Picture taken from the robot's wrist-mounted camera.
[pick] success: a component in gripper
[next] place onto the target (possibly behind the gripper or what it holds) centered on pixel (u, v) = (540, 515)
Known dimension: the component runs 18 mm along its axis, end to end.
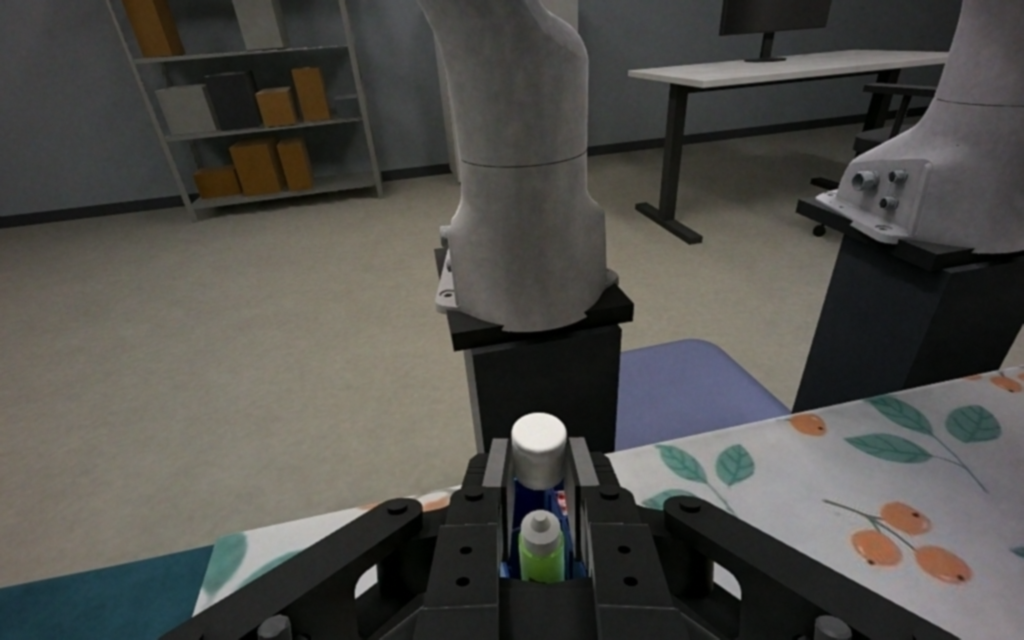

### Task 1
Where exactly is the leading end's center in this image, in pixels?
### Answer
(539, 469)
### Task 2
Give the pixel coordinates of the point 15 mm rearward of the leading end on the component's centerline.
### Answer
(538, 437)
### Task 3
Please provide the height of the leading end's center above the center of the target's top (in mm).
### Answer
29.0 mm
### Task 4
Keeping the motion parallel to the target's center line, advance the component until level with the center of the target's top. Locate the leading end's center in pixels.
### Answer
(541, 524)
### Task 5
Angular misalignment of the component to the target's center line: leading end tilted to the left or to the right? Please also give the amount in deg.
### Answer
Left, 1.5°
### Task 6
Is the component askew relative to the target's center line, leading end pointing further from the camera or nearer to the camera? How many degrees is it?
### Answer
Further, 1.0°
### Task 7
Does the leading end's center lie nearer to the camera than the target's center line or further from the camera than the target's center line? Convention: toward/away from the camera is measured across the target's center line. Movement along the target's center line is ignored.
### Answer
Nearer
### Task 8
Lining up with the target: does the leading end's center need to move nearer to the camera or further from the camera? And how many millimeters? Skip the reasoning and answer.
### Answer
Further, 3.7 mm
